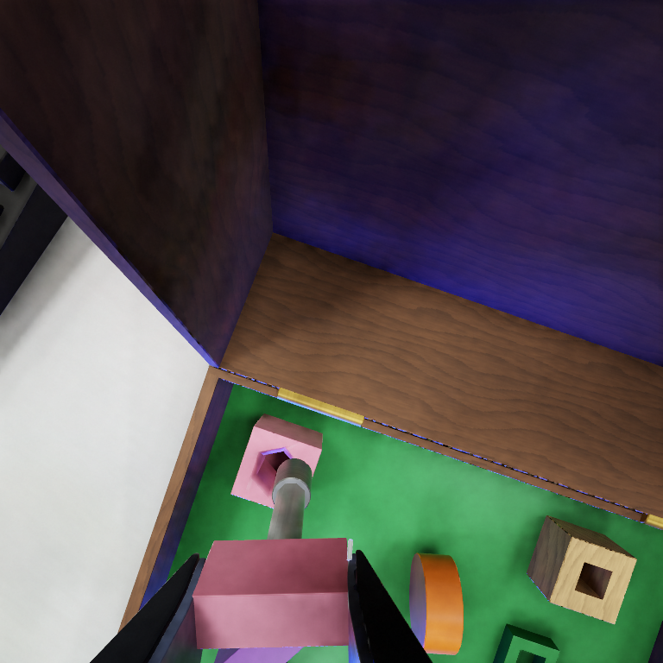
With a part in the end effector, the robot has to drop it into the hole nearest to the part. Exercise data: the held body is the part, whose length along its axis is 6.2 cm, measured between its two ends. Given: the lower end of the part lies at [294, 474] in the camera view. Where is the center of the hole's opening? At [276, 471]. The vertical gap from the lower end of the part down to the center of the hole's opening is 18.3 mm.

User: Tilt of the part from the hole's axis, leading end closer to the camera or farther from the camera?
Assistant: closer
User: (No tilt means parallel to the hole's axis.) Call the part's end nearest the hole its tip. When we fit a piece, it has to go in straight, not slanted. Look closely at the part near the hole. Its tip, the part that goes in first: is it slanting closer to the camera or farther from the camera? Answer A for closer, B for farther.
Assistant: A
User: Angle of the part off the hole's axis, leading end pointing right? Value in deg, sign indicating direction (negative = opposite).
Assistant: -2
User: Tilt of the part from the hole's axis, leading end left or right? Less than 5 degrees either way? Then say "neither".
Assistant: neither
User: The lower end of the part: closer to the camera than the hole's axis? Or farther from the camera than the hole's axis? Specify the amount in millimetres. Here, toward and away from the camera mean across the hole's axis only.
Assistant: closer, 7 mm
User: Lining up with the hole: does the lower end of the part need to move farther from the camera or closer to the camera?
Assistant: farther
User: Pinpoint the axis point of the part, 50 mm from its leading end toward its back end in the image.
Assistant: [278, 579]
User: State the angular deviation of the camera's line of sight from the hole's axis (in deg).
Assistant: 18 degrees
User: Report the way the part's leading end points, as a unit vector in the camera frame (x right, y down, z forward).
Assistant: [-0.01, -0.14, 0.99]
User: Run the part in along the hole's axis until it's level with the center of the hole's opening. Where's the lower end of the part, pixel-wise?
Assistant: [298, 458]
